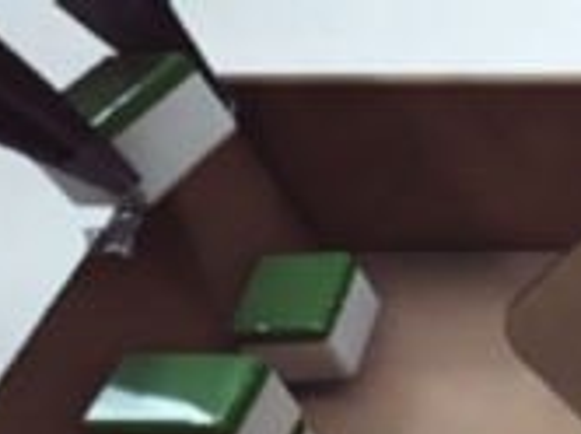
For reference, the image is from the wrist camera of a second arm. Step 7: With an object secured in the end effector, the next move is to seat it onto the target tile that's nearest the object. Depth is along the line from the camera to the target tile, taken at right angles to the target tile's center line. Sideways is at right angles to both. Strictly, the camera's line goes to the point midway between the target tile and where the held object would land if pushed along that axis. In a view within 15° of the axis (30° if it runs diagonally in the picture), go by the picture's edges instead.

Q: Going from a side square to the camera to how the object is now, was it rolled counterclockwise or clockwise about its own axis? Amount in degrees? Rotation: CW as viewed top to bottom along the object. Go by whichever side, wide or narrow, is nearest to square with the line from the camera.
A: counterclockwise, 31.0°
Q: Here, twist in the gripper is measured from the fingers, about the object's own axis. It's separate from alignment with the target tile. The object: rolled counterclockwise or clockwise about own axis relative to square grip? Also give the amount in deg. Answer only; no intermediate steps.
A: clockwise, 11.6°
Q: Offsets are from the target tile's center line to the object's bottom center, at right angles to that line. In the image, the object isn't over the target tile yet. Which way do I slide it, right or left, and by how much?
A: Right, 11.2 mm
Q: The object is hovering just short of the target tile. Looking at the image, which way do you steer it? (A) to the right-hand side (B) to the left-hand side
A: A
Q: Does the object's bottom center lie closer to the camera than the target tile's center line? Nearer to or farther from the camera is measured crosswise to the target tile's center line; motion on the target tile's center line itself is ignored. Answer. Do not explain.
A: yes
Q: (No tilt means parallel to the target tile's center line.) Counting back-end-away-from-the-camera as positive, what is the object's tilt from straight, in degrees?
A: 7.2 degrees
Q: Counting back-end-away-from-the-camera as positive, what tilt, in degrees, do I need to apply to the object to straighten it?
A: -7.2 degrees
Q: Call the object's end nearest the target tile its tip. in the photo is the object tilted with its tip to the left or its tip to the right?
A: right
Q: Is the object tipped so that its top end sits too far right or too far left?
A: left
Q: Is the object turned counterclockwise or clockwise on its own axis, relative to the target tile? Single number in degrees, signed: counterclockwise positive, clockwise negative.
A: -21.1
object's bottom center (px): (161, 169)
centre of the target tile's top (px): (288, 289)
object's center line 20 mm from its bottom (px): (100, 97)
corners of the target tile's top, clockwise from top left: (259, 253), (350, 249), (318, 328), (222, 332)
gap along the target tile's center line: 47.9 mm
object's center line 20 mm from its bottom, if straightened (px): (109, 97)
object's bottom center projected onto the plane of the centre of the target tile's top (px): (264, 313)
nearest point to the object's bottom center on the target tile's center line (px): (190, 145)
